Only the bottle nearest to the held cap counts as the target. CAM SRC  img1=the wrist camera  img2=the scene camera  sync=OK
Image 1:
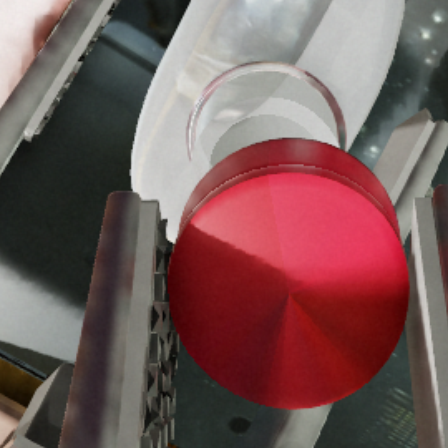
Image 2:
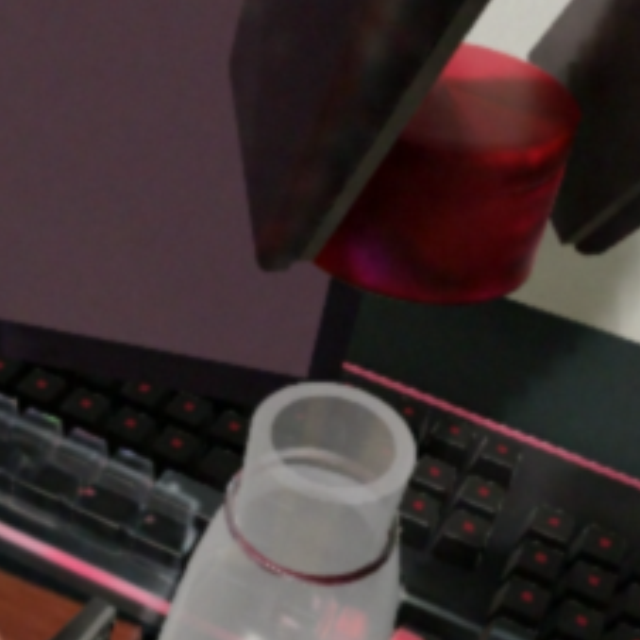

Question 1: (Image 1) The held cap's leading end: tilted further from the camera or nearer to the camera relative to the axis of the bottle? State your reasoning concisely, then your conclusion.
If it were straight, the held cap would be seen about 22° from end-on
It's seen about 18° from end-on
Its rear end leans 22 - 18 = 4° nearer to the camera, so its leading end points further from the camera
So: further

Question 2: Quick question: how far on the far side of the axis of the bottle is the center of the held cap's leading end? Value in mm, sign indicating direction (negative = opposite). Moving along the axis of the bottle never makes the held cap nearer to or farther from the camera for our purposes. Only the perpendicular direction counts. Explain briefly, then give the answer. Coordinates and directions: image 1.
Image 1: leading end at (290, 247), bottle at (266, 170)
Image 2: leading end at (412, 235), bottle at (333, 439)
Let g be the gap along the axis, d the offset away from image 1's camera, and s the offset to the right in image 1
s ≈ 3.1 mm
In image 1 it looks 10.4 mm out along the axis: 0.32 g + 0.95 d - 0.02 s = 10.4
In image 2 it looks 26.5 mm out along the axis: 0.72 g - 0.61 d + 0.33 s = 26.5
Solving: g = 34.8 mm, d = -0.7 mm
So: -0.7
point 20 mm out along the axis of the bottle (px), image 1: (267, 213)
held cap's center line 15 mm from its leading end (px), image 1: (289, 285)
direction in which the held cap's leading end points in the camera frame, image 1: [0.04, -0.13, 0.99]
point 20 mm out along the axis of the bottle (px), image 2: (363, 334)
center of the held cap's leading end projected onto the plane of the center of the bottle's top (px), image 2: (351, 435)
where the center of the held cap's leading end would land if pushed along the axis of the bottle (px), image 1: (285, 166)

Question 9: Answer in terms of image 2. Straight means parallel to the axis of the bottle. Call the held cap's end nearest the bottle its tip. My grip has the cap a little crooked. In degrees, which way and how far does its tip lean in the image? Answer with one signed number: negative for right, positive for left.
-4°

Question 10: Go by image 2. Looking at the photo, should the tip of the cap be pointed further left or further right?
It should be pointed further left.
